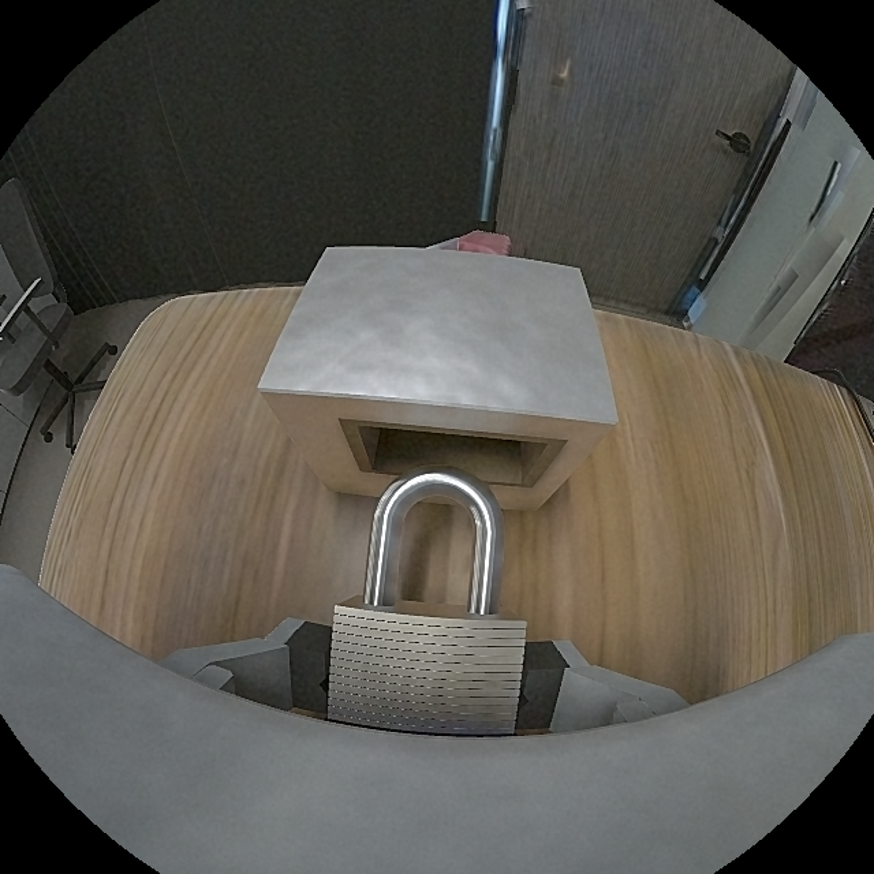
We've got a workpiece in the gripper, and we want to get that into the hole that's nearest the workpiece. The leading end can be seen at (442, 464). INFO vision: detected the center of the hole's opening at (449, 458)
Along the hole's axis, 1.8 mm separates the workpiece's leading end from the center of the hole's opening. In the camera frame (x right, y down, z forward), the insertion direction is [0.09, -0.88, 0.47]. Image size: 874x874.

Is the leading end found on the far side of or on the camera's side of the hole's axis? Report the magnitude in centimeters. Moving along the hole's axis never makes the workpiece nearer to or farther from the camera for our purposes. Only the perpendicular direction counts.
0.03 cm to the far side
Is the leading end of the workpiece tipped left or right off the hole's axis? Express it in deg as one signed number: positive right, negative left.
-1
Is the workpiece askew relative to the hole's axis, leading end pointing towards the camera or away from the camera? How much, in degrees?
9° towards
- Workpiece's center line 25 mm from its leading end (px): (434, 563)
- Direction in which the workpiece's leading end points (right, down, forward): [0.08, -0.94, 0.33]
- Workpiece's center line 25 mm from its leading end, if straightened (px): (433, 562)
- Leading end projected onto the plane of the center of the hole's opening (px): (443, 458)
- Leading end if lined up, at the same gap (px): (449, 465)
